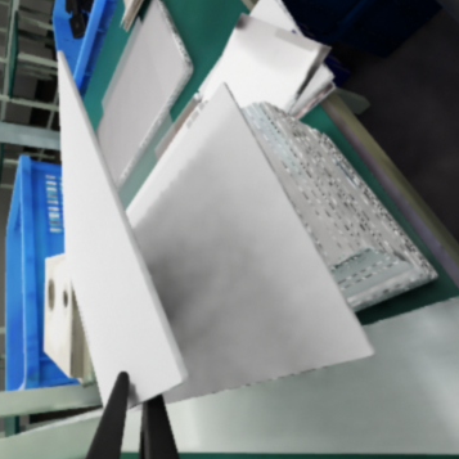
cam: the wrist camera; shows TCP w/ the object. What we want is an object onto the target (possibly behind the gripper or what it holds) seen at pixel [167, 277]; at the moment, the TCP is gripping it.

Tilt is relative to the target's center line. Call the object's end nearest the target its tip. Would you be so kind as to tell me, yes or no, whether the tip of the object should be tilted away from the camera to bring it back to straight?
Yes
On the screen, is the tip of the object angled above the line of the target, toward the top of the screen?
Yes
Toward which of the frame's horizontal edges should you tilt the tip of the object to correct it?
Toward the bottom edge
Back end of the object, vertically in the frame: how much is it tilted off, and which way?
13°, down
